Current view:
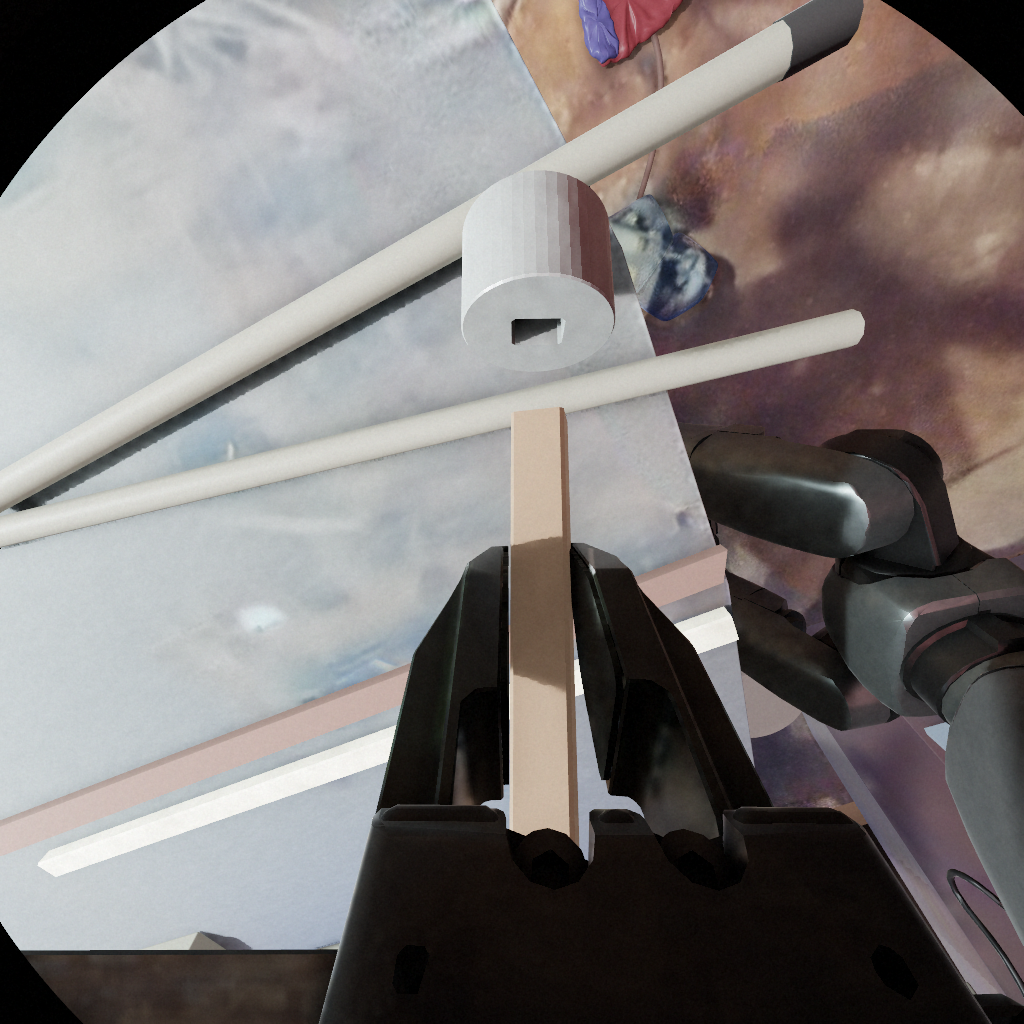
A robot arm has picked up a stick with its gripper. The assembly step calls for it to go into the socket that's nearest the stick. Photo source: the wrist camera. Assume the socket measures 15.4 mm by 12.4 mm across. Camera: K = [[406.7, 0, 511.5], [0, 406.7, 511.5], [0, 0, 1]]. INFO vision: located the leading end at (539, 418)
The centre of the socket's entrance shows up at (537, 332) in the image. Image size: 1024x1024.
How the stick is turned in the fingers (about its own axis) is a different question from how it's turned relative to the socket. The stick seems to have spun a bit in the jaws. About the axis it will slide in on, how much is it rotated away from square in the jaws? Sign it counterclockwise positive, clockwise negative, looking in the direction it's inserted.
14°
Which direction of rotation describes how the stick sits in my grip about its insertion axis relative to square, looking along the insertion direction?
Counterclockwise
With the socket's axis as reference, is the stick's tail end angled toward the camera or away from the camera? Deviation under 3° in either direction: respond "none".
none
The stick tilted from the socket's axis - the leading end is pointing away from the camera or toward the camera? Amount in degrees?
1° away
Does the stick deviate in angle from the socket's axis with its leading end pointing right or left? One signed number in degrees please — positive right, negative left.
1
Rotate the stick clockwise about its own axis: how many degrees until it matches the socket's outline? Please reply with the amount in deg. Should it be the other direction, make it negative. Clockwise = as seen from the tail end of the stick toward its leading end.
13
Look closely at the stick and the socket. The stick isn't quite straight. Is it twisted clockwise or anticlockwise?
anticlockwise
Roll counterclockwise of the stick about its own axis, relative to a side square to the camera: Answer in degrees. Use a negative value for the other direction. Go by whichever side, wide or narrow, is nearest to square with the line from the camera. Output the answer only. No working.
10
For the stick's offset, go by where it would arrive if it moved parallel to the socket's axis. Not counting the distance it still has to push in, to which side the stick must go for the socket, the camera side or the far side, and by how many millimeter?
To the far side, 4.1 mm.
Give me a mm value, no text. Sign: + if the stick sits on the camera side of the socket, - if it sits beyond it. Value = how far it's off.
4.1
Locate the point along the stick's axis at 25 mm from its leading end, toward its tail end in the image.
(541, 507)
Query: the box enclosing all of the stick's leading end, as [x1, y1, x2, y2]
[510, 406, 567, 428]
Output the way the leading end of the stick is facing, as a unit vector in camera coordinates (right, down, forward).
[0.00, -0.98, 0.21]
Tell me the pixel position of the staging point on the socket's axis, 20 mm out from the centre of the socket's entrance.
(539, 395)
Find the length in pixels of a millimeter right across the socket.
3.4
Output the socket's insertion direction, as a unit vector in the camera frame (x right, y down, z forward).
[-0.01, -0.98, 0.19]
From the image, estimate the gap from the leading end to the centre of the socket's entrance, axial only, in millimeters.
28.8
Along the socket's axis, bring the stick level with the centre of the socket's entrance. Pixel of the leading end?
(537, 323)
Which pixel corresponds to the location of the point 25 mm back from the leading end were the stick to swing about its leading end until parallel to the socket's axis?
(542, 508)
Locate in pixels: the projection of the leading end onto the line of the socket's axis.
(539, 424)
